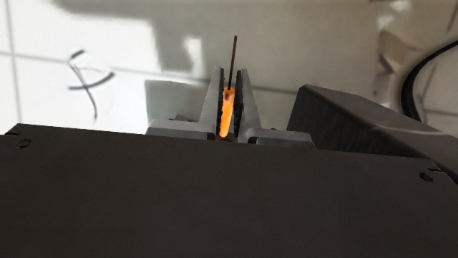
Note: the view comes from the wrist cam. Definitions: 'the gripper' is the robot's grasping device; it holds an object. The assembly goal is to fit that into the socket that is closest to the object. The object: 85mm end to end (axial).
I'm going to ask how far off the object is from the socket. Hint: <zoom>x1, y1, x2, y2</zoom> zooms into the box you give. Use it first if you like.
<zoom>170, 90, 270, 190</zoom>
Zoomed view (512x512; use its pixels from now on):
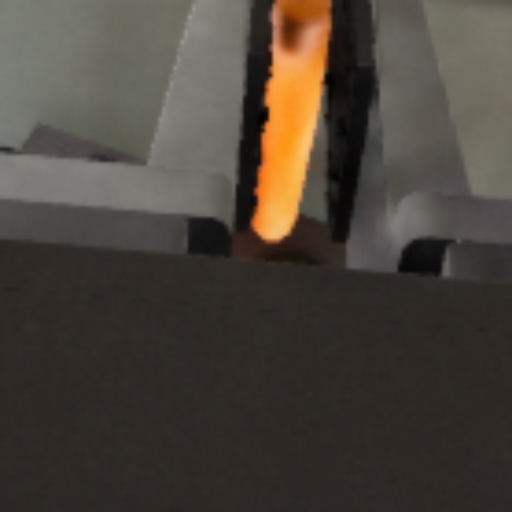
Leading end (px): (271, 229)
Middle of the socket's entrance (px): (293, 280)
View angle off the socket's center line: 39.3 degrees
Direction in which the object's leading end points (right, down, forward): [-0.10, 0.68, 0.72]
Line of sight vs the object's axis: 42.2 degrees
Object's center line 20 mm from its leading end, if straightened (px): (293, 141)
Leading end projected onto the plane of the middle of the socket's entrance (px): (270, 234)

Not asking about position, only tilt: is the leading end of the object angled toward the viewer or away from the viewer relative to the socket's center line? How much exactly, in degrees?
0.7 degrees toward

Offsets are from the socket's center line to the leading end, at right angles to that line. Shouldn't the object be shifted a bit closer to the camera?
Yes

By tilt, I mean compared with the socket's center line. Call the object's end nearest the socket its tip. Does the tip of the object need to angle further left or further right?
Further left

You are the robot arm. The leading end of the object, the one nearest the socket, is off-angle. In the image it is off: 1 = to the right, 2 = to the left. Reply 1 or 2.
1
